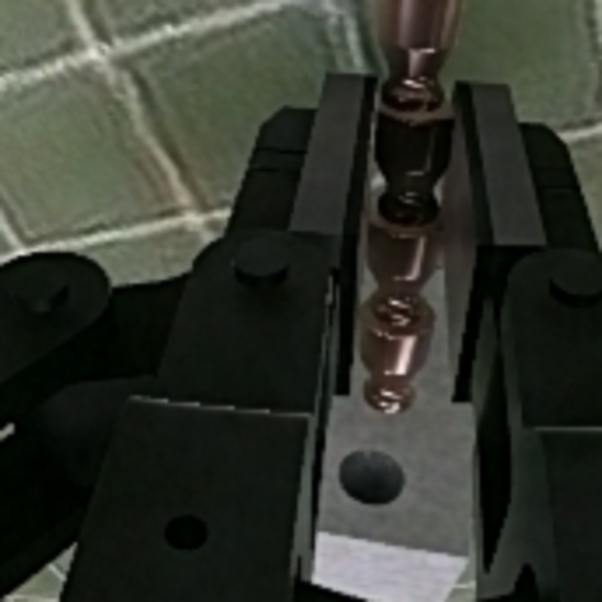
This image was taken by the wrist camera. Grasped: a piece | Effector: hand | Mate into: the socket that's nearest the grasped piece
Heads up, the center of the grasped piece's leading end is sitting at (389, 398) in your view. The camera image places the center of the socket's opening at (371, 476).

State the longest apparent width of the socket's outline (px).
68 px
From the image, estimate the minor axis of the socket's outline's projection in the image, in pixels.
55 px
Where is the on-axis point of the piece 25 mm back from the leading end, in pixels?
(401, 258)
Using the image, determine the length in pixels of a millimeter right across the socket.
5.5
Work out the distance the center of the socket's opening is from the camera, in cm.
16.0 cm
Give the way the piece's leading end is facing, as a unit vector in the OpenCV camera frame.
[-0.06, 0.94, 0.33]
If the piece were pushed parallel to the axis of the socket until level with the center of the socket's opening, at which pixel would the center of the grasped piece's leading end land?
(357, 492)
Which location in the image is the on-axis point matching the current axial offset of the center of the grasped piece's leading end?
(404, 381)
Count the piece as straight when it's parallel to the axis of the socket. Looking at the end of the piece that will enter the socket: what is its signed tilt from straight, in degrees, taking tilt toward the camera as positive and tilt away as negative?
12°
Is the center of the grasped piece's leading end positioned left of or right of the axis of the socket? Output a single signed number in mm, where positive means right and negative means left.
-1.4
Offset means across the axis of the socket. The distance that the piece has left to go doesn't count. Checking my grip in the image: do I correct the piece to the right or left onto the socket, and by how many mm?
Right, 1.4 mm
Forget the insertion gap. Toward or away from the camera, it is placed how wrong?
Too much toward the camera
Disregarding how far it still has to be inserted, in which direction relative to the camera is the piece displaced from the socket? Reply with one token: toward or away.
toward
